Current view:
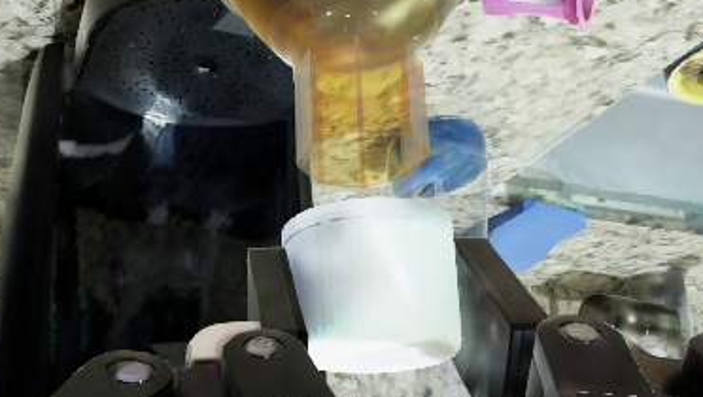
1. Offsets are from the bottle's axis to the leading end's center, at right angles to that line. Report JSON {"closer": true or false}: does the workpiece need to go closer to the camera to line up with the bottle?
{"closer": false}
